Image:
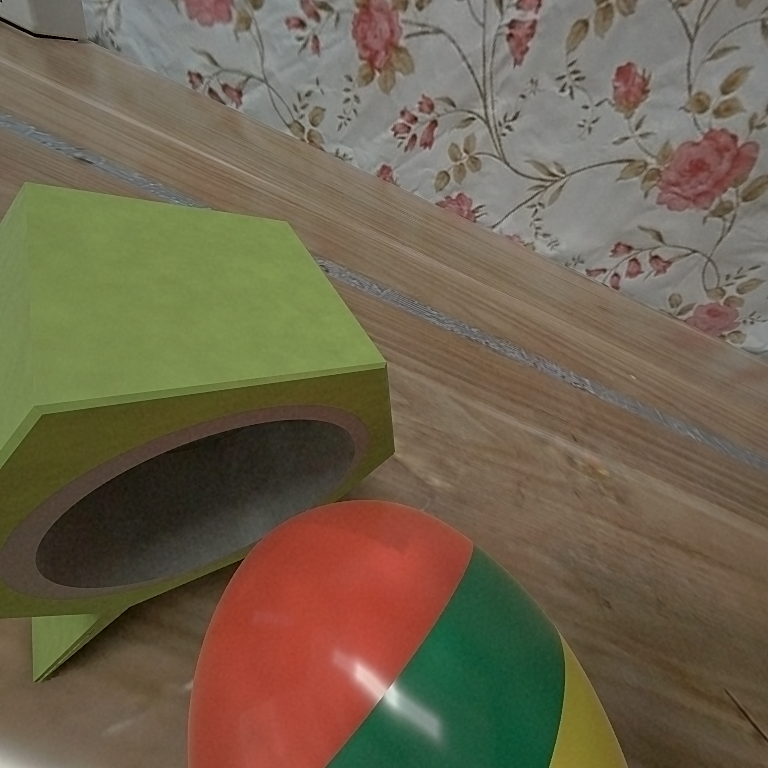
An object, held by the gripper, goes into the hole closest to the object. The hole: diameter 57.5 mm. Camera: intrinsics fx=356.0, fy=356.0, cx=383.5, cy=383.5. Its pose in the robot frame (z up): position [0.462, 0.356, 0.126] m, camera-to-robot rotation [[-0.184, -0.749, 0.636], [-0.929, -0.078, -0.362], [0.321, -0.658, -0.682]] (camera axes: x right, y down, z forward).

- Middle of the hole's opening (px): x=230, y=508
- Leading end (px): x=269, y=534
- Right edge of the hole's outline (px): x=354, y=455
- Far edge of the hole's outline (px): x=246, y=545
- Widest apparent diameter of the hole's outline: 341 px
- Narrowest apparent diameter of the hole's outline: 118 px
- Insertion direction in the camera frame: [-0.49, -0.73, 0.47]
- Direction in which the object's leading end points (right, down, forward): [-0.69, -0.67, 0.29]
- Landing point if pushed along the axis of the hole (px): x=254, y=493
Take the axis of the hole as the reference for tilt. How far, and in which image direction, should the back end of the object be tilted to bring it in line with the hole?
15° to the left
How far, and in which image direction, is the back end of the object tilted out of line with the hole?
15° to the right
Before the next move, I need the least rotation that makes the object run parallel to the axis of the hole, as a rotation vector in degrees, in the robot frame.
[0, 1, -15]
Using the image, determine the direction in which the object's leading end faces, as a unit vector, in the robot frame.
[0.81, 0.58, 0.02]
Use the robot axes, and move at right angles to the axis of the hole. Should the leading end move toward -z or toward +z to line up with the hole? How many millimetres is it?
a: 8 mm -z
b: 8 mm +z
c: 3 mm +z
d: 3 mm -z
d
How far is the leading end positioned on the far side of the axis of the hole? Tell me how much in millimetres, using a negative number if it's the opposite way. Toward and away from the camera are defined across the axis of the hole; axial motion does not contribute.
-2
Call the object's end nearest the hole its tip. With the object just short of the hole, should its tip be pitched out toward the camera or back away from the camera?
Back away from the camera
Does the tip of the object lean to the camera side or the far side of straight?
It leans to the camera side, by 4°.
